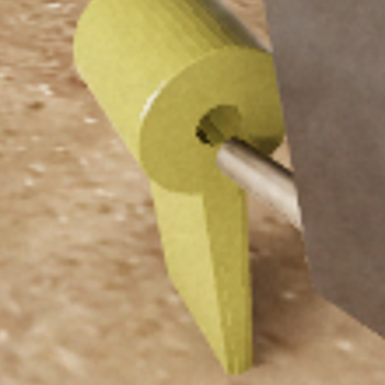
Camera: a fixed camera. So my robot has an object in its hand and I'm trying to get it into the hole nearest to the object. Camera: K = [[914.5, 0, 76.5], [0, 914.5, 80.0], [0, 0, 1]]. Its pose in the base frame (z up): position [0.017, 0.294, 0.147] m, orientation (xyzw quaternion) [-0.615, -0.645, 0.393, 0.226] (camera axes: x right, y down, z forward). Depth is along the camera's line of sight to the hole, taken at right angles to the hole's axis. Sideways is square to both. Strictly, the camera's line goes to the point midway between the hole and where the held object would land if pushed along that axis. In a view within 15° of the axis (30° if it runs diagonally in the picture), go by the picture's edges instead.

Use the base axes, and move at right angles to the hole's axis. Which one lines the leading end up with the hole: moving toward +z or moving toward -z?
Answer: +z

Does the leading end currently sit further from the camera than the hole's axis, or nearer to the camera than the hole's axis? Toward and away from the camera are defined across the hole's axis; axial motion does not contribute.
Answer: further

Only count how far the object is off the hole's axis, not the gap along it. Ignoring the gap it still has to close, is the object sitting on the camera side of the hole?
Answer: No

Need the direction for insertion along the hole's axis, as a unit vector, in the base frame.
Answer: [-0.88, -0.47, 0.00]

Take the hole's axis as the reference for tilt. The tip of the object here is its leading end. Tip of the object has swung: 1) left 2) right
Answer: 1

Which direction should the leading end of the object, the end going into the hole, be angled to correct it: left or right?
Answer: right

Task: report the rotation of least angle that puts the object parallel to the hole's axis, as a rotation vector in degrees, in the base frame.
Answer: [-2, 4, -12]

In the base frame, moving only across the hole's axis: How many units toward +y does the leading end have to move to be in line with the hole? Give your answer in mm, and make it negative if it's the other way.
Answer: -0.5

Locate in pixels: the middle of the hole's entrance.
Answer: (218, 125)

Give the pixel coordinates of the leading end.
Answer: (229, 154)

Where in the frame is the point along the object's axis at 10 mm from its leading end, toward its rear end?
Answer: (274, 185)

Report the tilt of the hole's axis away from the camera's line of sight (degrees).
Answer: 45°

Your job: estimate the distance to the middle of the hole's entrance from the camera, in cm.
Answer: 13.4 cm

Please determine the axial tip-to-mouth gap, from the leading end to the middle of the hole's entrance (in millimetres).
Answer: 1.3 mm

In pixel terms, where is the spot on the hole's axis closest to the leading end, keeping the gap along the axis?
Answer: (222, 130)

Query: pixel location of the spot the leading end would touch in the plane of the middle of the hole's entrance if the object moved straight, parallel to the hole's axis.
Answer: (225, 149)

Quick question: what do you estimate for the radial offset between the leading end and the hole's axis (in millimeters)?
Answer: 5.0 mm
